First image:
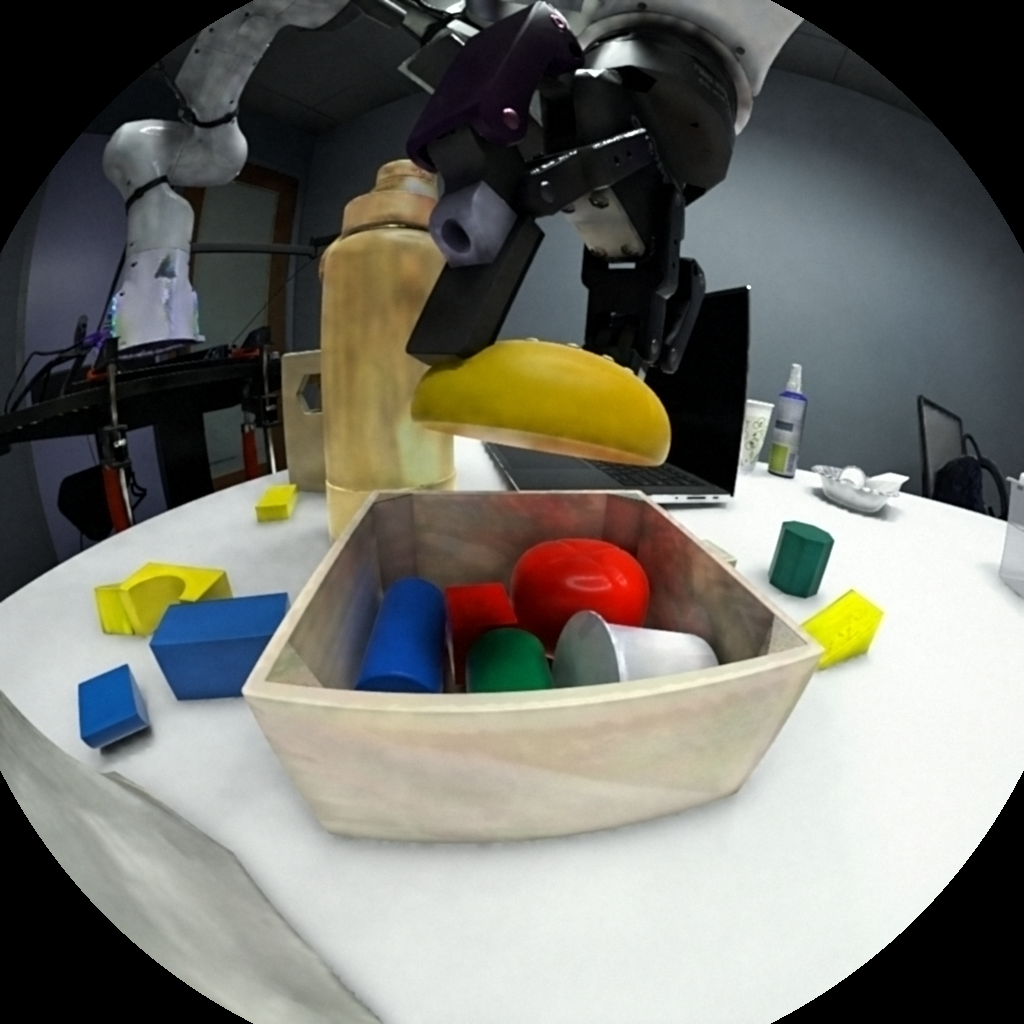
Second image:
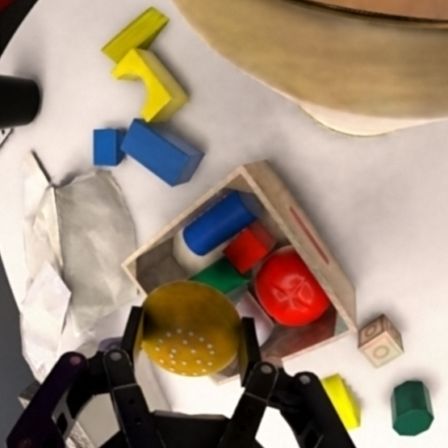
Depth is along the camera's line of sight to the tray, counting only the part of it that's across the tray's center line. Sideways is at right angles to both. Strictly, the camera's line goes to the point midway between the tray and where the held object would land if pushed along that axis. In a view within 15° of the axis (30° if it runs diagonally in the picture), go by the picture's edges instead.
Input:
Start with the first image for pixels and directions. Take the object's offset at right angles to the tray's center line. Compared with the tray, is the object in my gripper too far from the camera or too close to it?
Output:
It's too close to the camera.
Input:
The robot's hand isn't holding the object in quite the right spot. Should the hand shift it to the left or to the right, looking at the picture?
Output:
It should shift it to the right.
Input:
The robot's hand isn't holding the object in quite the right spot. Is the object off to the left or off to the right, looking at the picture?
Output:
It's off to the left.
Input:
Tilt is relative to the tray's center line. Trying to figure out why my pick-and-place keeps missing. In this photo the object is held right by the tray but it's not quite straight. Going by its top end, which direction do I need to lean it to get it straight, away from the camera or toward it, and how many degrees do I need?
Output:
Toward the camera, 14°
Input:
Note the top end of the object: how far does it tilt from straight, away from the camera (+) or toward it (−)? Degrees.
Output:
14°
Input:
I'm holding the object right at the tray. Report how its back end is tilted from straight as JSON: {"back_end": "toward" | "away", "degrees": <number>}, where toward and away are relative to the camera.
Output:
{"back_end": "away", "degrees": 14}
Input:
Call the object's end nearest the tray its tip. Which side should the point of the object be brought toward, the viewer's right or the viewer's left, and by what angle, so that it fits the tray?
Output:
The viewer's right, 6°
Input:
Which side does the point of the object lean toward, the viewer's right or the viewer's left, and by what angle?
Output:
The viewer's left, 6°
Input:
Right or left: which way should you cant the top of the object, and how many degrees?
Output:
Left, 6 degrees
